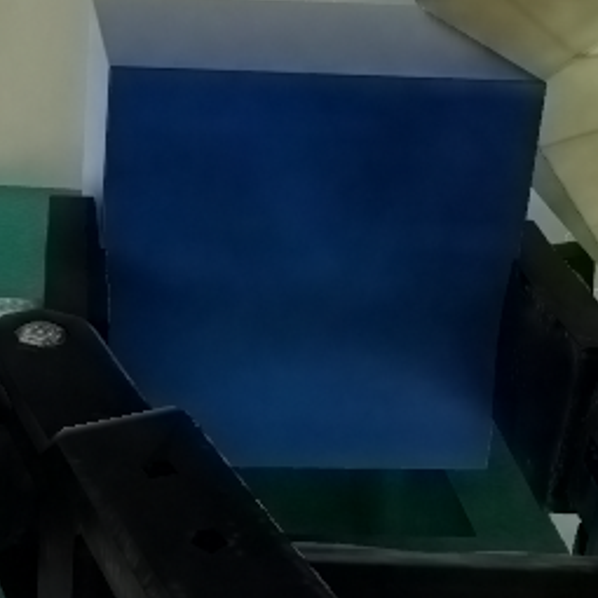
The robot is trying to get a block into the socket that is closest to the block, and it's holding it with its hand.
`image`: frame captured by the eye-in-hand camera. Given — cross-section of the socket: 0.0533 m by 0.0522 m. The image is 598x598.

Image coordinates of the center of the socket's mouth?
(248, 410)
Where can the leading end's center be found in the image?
(257, 376)
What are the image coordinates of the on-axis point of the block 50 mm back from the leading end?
(288, 45)
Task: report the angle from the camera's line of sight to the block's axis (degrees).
63°
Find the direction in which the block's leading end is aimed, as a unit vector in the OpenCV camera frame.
[-0.05, 0.96, 0.29]
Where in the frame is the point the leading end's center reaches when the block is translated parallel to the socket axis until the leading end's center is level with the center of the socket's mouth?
(251, 412)
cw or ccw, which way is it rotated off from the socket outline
cw
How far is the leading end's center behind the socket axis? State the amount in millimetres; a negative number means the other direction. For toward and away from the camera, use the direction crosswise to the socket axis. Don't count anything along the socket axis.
-0.3
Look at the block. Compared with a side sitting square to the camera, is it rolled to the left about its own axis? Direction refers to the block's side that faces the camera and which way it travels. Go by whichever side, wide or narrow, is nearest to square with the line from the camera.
no
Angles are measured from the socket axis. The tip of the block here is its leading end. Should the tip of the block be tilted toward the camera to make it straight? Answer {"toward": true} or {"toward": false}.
{"toward": false}
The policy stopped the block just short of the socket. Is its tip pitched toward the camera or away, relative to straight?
Its tip is pitched toward the camera.
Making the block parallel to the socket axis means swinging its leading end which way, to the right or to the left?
left
